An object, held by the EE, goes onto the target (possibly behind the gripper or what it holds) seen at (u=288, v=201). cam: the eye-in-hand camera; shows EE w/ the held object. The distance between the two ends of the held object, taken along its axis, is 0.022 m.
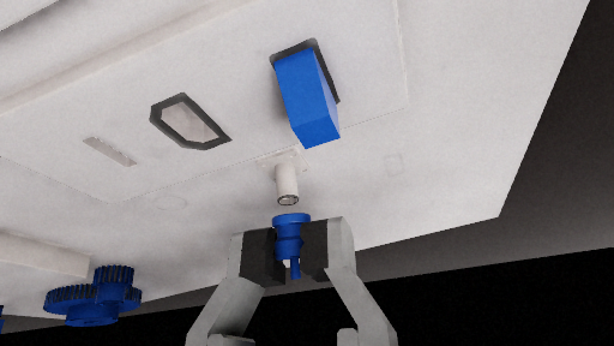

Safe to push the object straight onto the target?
No. Swing the object's rear end 2.4° right and 13.8° to the near side, pivoting on its leading end. Then push it straight on.
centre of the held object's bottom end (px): x=291, y=216
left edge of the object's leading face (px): x=271, y=218
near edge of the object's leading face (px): x=290, y=213
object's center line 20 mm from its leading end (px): x=295, y=272
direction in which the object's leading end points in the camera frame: [-0.09, -0.95, 0.30]
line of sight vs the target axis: 63.5°
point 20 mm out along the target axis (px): x=294, y=252
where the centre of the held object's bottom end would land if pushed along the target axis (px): x=289, y=200
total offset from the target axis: 0.3 mm
